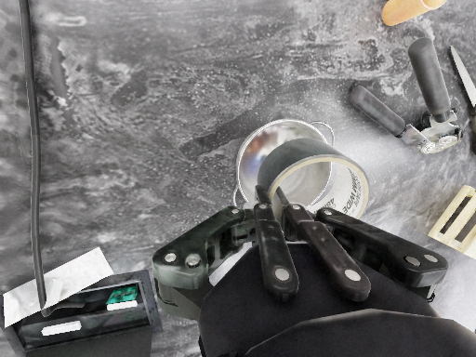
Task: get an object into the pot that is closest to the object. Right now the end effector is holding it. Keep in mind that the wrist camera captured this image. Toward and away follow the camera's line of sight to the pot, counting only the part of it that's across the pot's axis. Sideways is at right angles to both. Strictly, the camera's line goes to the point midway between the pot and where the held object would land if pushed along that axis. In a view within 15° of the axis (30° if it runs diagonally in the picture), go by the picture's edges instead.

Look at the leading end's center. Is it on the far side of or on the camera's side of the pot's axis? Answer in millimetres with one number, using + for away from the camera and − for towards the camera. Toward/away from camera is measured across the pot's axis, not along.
-0.8

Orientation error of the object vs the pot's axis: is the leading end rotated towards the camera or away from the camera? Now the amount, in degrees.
1 degree away

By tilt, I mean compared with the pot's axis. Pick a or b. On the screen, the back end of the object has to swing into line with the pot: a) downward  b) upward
b
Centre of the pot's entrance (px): [286, 171]
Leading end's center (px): [298, 179]
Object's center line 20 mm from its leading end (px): [305, 188]

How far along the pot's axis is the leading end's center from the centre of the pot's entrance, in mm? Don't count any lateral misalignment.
Unclear from this far: roughly 26 to 51 mm. A closer look would settle it.
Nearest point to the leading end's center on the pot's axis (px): [299, 179]
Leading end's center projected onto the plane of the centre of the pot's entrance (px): [285, 171]
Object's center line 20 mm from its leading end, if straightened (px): [308, 184]
